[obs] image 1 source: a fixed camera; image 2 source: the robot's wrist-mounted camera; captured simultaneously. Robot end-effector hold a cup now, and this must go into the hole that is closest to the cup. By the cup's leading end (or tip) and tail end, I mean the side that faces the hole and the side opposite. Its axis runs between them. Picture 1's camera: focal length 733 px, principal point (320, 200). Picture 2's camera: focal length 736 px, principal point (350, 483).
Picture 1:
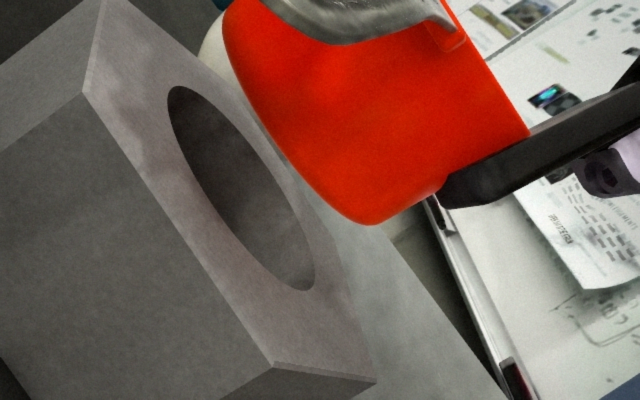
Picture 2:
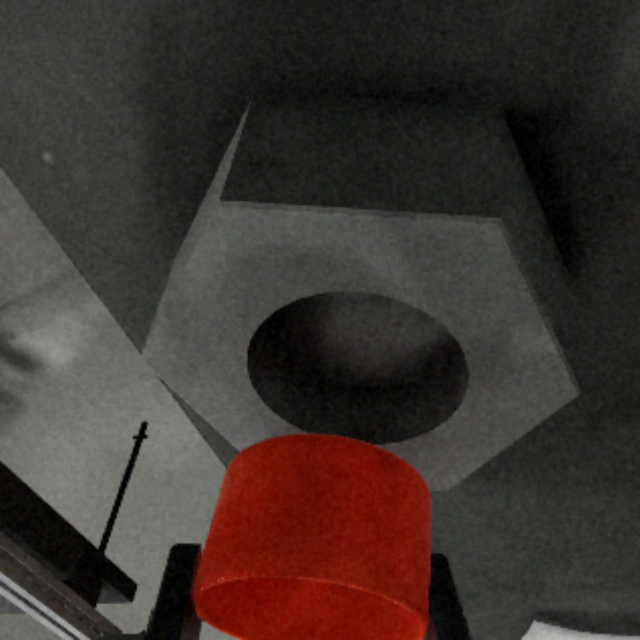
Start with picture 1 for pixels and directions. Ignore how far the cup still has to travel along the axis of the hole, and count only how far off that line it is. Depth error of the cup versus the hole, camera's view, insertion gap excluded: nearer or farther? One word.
nearer
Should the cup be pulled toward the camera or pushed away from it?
pushed
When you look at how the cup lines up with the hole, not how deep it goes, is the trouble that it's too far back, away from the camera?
No
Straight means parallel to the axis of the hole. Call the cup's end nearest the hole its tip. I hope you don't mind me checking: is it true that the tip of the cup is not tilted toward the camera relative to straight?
Yes
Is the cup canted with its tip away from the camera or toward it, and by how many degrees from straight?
Tip away from the camera, 4°
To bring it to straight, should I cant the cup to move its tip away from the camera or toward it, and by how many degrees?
Tip toward the camera, 4°
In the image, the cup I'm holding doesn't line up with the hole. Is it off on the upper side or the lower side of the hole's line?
upper
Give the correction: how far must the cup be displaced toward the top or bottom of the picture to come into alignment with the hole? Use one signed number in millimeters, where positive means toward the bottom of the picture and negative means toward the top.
+5.1 mm
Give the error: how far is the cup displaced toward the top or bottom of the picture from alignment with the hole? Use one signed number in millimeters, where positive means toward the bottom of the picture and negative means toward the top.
-5.1 mm
